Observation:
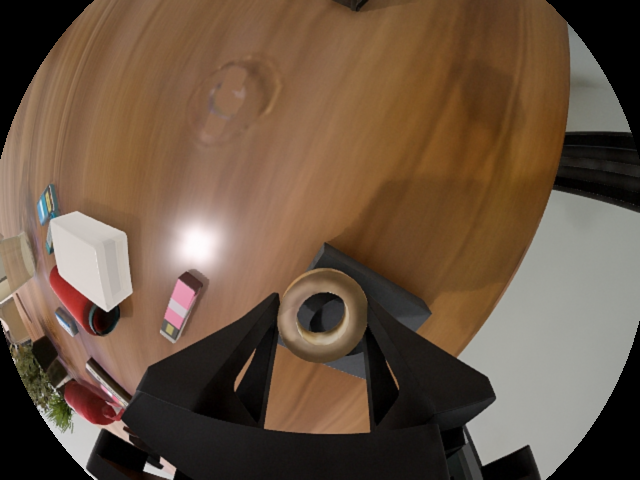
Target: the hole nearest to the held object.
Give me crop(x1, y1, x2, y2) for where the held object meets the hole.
crop(170, 170, 400, 400)
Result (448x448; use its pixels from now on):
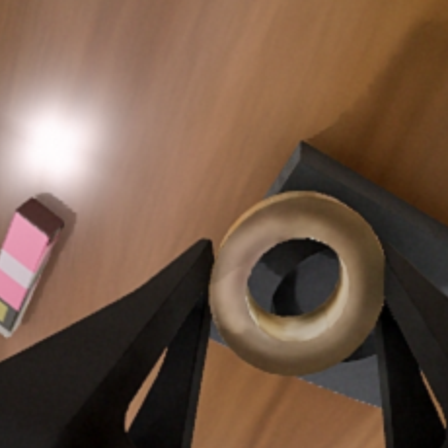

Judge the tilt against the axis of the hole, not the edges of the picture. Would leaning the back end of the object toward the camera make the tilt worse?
Yes

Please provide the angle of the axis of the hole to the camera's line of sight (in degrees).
40°

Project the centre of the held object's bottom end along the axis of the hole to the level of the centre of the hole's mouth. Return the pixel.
[293, 250]

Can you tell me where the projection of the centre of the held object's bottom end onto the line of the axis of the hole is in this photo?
[348, 333]

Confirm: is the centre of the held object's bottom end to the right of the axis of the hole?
No

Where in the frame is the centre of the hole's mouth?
[345, 309]

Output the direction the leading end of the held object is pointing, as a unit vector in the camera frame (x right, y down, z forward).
[0.03, 0.07, 1.00]

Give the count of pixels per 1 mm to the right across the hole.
3.1

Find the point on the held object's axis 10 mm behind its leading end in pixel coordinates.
[291, 282]

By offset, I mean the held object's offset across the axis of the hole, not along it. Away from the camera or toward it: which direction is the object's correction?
Away from the camera.

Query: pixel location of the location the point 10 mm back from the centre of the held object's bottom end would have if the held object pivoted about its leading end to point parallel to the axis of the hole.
[291, 295]

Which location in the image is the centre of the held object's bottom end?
[292, 272]

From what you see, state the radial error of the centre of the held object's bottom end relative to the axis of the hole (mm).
28.1 mm
